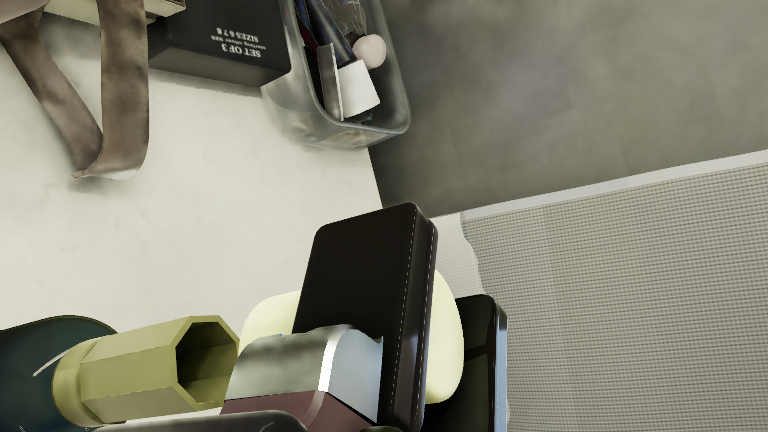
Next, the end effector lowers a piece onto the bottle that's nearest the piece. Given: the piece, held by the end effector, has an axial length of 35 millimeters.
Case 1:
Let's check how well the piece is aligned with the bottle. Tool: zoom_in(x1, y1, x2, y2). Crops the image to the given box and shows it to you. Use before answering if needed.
zoom_in(0, 62, 370, 432)
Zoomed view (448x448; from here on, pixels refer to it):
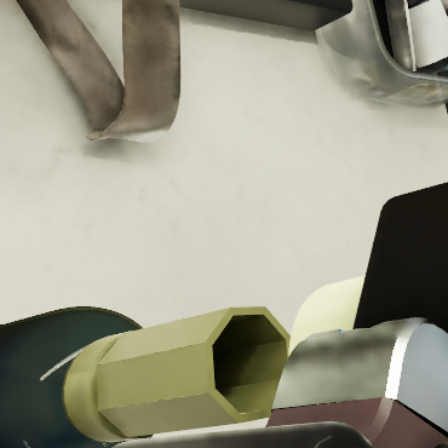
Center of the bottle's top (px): (252, 362)
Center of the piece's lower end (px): (338, 358)
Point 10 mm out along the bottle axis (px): (293, 355)
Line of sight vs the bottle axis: 42 deg
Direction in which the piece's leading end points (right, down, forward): [-0.86, 0.25, 0.45]
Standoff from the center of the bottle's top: 17.6 mm
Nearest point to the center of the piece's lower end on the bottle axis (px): (327, 349)
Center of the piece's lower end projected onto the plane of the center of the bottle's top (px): (264, 371)
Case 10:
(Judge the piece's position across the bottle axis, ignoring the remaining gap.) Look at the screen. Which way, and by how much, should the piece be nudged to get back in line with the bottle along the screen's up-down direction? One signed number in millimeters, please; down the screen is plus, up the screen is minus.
-1.8 mm
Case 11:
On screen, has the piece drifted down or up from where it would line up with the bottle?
Down
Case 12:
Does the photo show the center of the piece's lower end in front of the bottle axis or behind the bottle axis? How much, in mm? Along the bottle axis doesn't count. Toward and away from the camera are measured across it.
Behind, 2.3 mm
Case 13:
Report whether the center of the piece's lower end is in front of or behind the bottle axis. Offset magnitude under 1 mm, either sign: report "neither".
Behind
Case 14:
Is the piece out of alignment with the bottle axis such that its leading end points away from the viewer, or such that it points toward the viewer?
Toward
